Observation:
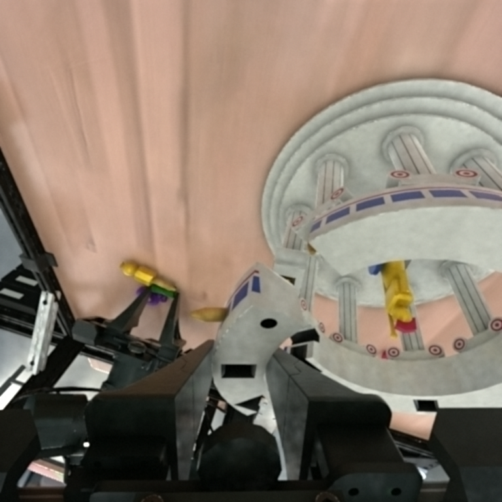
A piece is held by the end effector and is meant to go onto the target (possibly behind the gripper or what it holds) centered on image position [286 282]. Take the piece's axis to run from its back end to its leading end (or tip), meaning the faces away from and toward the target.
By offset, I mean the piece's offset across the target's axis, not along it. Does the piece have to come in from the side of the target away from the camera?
Yes
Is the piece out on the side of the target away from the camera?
Yes
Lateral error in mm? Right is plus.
-14 mm
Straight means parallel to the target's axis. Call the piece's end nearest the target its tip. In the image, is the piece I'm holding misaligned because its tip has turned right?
No
